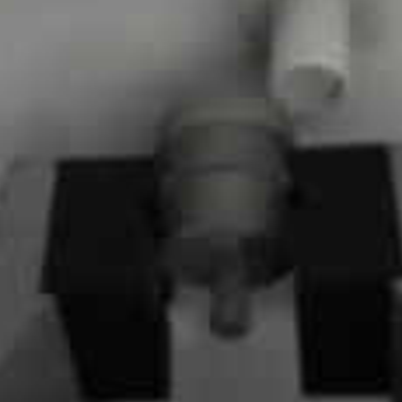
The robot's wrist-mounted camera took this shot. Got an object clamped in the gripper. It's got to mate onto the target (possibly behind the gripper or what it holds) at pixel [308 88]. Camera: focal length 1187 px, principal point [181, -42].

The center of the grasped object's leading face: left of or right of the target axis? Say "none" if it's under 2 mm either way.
left
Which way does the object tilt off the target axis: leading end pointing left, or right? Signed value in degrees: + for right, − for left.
-7
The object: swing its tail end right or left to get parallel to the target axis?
left
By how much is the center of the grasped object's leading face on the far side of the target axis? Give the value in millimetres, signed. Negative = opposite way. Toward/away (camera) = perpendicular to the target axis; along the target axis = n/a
3.3
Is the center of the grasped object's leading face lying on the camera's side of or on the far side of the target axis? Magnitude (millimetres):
3.3 mm to the far side
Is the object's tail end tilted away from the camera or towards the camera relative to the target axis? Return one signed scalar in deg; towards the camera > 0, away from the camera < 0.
-8
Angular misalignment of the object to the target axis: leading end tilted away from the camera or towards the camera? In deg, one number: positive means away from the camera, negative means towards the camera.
-8
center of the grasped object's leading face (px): [225, 129]
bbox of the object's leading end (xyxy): [155, 87, 295, 167]
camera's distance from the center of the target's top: 12.5 cm
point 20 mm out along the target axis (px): [300, 244]
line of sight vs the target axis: 45°
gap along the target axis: 3.8 mm
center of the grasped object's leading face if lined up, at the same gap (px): [307, 115]
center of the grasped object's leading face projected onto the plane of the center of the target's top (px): [228, 102]
